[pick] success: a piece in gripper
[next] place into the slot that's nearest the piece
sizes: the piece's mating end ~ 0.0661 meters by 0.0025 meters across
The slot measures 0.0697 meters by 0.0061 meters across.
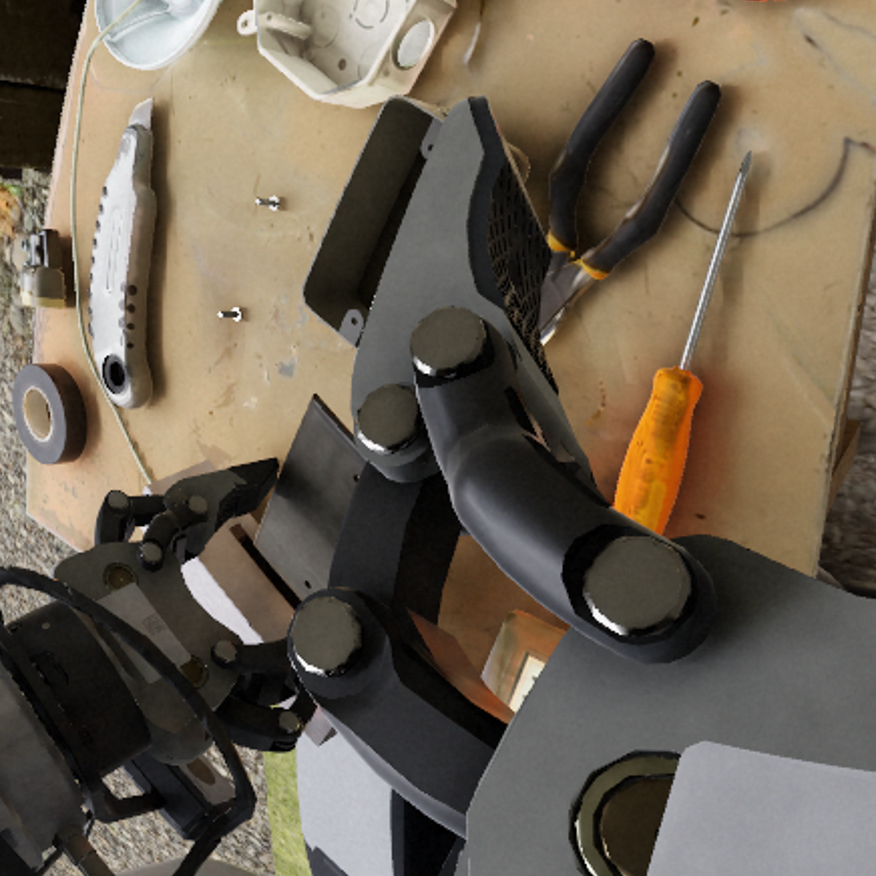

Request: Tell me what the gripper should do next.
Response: Tilt the piece's rear end 2.2° closer to the camera, pivoting on its leading end. Shift the piece 5.0 mm left and 3.3 mm farther from the camera. Then guide it straight in.
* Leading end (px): (301, 598)
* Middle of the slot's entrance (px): (290, 596)
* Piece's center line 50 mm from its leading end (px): (329, 541)
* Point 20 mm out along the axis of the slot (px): (300, 576)
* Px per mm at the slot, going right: 2.3
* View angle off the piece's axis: 34.4°
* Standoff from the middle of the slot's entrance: 8.6 mm
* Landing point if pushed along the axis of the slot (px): (297, 607)
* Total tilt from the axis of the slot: 2.5°
